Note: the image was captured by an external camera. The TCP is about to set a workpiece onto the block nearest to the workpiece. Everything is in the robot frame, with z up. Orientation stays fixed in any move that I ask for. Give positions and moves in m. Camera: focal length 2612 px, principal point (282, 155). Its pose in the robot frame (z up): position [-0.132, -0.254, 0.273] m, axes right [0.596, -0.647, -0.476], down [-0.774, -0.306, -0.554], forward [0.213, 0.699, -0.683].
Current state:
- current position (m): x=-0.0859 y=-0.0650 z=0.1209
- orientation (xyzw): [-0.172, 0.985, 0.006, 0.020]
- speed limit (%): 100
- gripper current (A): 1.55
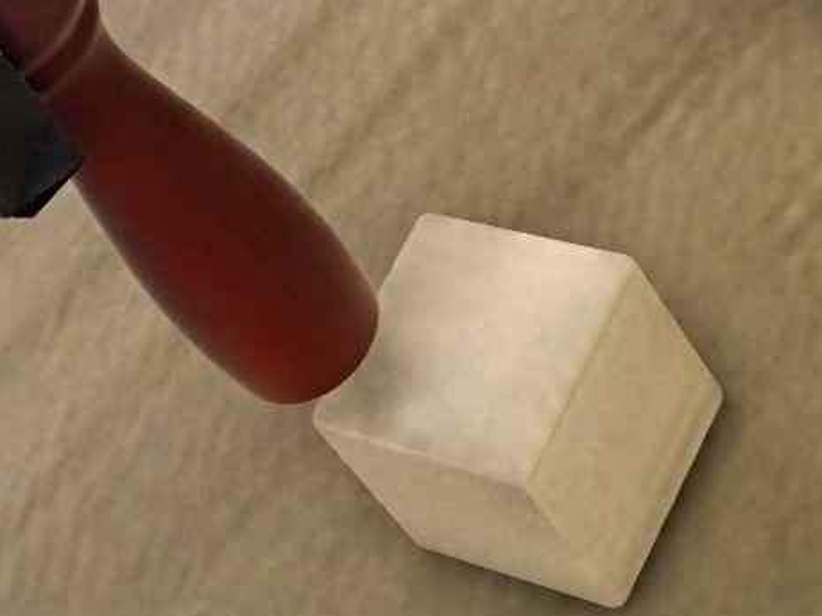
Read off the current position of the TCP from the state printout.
x=-0.0859 y=-0.0650 z=0.1209

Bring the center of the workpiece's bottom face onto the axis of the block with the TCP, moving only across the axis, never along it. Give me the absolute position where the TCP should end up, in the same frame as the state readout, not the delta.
x=-0.0757 y=-0.0753 z=0.1209

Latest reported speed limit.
100%
